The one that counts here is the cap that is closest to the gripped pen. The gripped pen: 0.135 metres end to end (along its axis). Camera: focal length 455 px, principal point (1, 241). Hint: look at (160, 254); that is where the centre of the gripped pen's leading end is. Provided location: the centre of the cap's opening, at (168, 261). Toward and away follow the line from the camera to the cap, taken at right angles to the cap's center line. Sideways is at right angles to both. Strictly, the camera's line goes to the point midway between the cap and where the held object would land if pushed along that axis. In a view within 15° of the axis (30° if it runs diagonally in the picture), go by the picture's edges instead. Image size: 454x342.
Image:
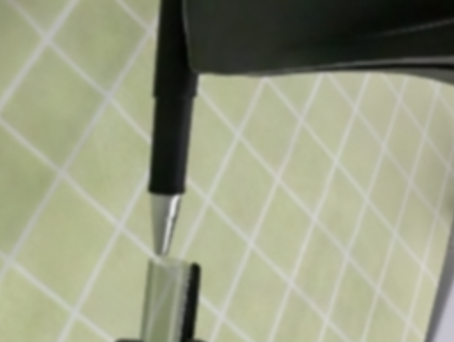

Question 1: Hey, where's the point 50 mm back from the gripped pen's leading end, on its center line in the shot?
(180, 32)

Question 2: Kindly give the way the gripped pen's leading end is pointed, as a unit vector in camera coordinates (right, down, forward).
[0.01, 0.96, 0.27]

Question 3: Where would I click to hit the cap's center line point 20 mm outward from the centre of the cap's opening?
(179, 179)

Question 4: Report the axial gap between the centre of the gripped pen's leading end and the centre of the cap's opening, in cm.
0.15 cm

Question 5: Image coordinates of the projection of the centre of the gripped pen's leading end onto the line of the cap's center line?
(169, 255)

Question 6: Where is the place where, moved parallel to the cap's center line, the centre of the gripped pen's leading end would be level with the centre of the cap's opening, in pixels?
(159, 260)

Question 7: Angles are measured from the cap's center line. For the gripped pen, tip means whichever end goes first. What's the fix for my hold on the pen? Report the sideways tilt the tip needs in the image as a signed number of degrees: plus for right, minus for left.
-2°

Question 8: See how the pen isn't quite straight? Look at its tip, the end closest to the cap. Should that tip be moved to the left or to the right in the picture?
Left

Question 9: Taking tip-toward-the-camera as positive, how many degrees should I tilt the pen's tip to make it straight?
4 degrees

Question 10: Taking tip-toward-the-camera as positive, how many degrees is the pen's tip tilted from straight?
-4 degrees
